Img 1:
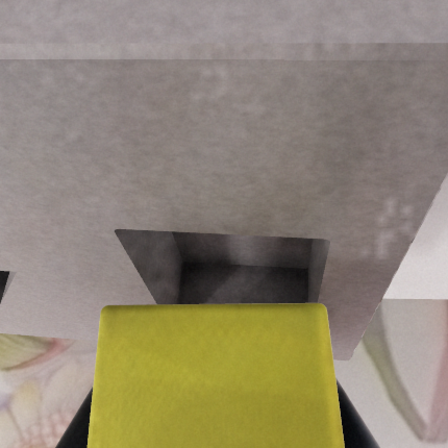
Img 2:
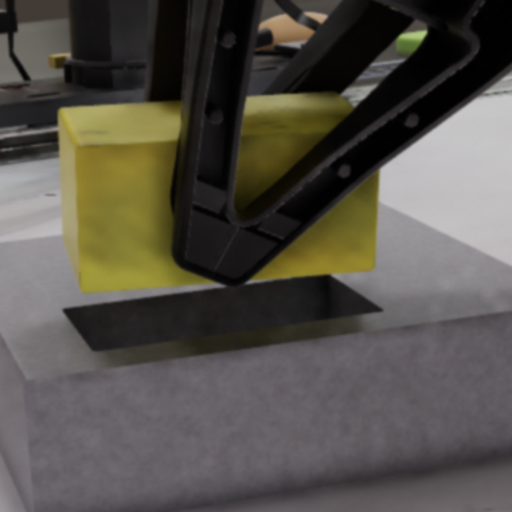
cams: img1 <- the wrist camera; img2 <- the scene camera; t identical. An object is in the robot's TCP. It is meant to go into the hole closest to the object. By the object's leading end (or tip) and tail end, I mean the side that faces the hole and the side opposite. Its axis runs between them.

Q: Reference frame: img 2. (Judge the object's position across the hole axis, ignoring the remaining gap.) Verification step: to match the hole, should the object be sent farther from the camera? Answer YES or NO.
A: NO

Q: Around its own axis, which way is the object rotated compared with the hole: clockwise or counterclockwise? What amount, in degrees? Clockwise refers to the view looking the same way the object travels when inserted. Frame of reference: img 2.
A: clockwise, 5 degrees

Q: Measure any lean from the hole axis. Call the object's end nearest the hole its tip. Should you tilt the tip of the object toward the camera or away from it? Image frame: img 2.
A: toward
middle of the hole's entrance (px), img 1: (231,298)
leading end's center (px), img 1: (213,355)
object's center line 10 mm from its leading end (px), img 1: (214,419)
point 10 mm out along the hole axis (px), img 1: (227,355)
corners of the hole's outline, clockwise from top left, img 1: (112,228), (331,239), (308,343), (174,333)
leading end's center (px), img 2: (214,257)
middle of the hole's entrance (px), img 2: (218,309)
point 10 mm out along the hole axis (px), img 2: (216,261)
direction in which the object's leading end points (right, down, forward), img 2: [0.02, 0.92, 0.38]
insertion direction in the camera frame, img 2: [0.07, 0.96, 0.29]
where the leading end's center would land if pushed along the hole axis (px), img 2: (216,306)
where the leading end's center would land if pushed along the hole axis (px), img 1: (218,297)

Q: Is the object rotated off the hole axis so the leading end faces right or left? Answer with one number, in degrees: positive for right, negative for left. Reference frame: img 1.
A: -6

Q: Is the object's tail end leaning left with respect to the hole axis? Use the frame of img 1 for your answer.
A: no
